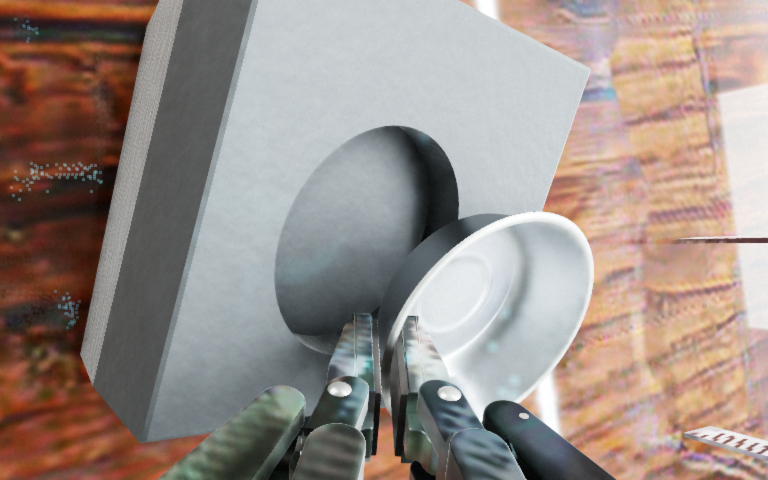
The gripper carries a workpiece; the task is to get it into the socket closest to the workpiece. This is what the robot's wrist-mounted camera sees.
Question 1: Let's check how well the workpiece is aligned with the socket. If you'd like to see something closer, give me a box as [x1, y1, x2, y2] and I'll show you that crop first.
[230, 20, 690, 480]
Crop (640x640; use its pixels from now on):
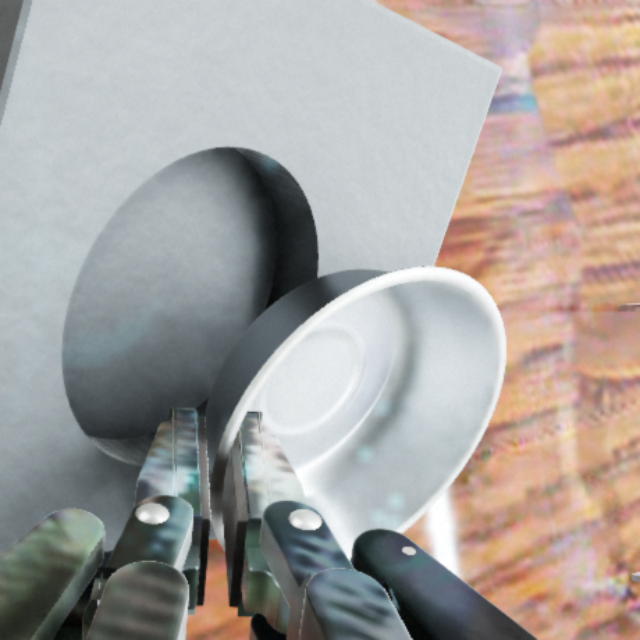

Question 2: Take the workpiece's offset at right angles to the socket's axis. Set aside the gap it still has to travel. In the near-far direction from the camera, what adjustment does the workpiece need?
Move it nearer the camera.

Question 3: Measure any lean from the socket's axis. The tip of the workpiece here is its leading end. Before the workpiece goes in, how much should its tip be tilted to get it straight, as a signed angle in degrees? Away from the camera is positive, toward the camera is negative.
-5°

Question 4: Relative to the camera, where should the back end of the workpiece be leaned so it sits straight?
Away from the camera

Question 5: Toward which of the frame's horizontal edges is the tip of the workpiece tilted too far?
Toward the top edge

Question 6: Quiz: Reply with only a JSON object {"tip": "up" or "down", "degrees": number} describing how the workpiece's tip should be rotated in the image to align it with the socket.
{"tip": "down", "degrees": 11}

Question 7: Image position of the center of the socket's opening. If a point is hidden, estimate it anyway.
(203, 312)

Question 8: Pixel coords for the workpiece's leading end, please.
(308, 381)

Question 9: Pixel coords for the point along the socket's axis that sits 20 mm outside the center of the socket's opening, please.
(272, 348)

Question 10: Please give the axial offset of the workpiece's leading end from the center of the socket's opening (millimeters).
8 mm

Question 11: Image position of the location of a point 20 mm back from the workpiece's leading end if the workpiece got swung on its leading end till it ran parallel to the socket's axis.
(378, 417)
